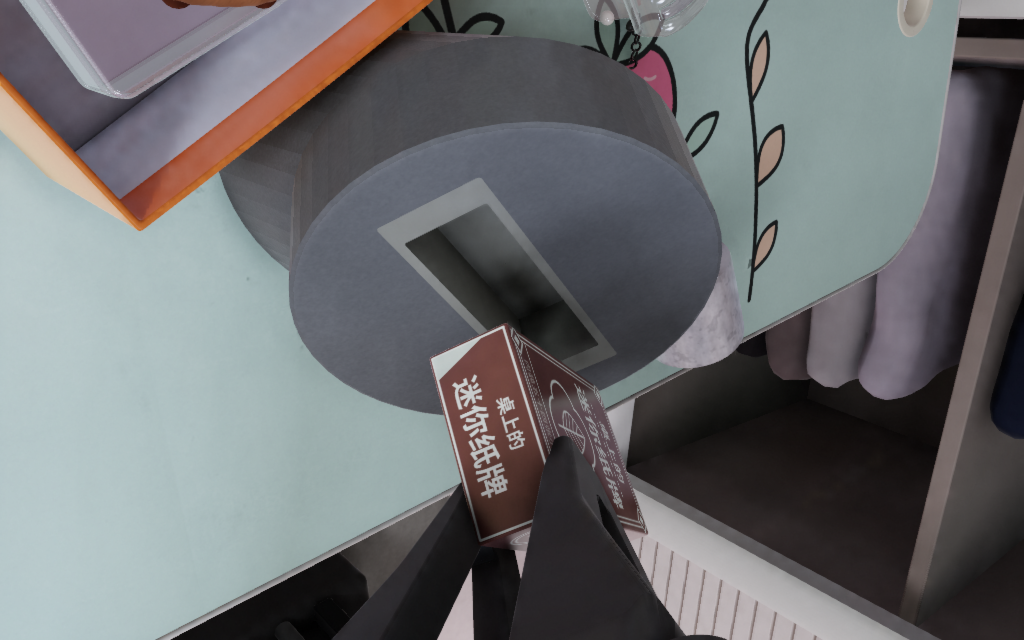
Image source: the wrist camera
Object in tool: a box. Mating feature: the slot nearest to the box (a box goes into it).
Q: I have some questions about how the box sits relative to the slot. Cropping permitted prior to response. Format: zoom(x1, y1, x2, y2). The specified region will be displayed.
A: zoom(210, 80, 660, 530)
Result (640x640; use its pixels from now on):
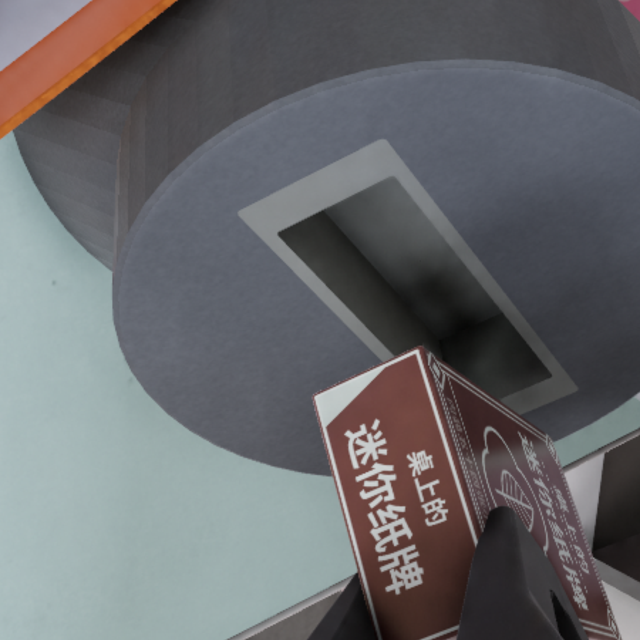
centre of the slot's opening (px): (427, 311)
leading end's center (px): (445, 417)
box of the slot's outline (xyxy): [275, 174, 553, 418]
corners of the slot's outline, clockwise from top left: (275, 233), (393, 174), (553, 376), (454, 418)
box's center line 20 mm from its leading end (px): (479, 527)
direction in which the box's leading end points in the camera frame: [-0.27, -0.87, 0.41]
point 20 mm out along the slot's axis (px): (444, 401)
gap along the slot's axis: 21.0 mm
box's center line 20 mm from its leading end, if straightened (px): (463, 519)
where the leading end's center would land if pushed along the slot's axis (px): (427, 323)
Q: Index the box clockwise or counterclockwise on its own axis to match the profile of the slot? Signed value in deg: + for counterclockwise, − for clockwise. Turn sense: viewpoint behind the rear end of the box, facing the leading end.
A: 1
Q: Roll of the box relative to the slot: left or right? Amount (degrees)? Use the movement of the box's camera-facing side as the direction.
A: right, 1 degree
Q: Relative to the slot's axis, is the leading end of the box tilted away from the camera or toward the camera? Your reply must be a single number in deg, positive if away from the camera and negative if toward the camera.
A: -14
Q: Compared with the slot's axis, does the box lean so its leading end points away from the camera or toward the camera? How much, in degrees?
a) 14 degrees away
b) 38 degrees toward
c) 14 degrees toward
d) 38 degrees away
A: c
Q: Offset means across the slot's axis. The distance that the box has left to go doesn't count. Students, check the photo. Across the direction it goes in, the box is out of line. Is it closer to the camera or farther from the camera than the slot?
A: Farther
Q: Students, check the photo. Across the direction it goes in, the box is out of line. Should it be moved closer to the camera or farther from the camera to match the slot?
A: Closer
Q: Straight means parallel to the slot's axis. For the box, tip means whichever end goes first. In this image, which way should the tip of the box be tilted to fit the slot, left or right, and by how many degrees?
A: Right, 7 degrees
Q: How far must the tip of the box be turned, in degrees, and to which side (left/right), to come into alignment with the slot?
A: 7 degrees, right
